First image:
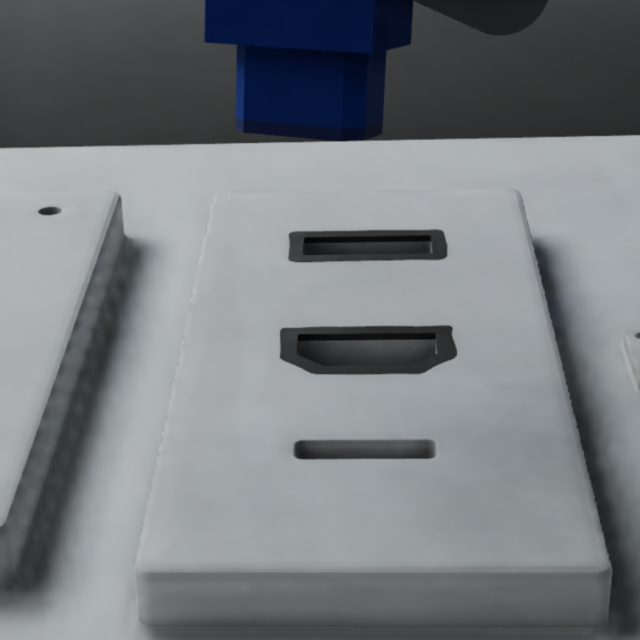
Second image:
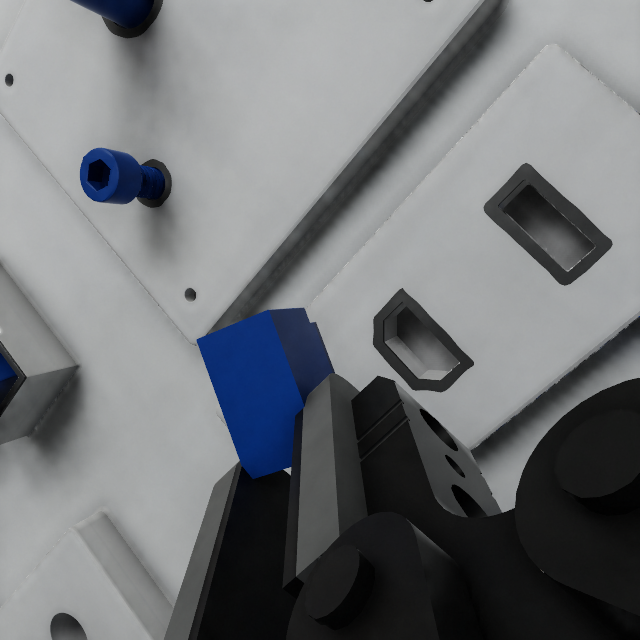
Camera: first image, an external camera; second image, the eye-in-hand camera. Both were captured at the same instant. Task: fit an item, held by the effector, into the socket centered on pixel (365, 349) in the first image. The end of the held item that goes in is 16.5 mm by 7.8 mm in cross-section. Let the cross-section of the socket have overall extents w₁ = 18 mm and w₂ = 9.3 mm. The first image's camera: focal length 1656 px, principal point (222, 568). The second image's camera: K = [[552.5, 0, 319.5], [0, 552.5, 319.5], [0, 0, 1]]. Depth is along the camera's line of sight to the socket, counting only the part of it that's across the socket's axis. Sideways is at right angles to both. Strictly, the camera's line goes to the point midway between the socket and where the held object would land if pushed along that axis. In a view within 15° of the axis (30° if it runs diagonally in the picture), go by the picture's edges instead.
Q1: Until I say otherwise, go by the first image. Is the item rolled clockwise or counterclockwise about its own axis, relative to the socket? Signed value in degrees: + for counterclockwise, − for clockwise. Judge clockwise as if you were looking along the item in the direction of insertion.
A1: -22
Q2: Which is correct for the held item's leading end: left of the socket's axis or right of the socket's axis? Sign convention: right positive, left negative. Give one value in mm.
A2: -7.4
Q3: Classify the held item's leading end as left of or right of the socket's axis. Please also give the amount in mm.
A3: left, 7.4 mm
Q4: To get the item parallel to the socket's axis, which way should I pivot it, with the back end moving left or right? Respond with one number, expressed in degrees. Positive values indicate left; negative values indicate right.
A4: 3
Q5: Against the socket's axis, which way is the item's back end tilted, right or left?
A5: right
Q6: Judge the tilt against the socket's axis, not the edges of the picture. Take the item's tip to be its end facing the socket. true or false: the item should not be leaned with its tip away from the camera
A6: false
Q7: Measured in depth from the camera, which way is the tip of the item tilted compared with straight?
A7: Toward the camera
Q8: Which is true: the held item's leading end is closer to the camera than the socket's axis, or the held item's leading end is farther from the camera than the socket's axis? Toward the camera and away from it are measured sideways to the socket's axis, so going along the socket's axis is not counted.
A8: closer
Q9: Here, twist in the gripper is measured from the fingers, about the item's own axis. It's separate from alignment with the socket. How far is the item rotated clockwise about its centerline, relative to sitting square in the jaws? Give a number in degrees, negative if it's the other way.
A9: 23
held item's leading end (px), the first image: (305, 132)
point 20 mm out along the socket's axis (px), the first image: (366, 203)
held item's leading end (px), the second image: (312, 371)
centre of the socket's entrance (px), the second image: (414, 346)
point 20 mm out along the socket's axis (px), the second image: (387, 362)
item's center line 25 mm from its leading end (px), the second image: (259, 395)
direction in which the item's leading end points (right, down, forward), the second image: [0.28, -0.04, 0.96]
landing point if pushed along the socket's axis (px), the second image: (370, 344)
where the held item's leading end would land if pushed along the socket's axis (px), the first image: (309, 374)
